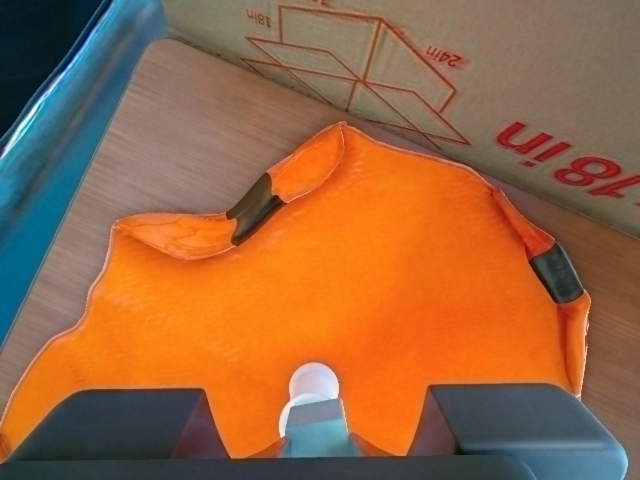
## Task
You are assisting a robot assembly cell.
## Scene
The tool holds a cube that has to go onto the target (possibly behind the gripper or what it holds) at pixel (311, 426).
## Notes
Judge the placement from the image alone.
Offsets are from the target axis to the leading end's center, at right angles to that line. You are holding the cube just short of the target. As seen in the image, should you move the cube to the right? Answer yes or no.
No
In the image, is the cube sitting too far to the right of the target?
Yes
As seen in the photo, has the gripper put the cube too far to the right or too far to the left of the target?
It has put it too far to the right.
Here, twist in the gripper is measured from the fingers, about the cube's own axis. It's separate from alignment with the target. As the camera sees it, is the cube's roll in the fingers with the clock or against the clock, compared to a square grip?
against the clock
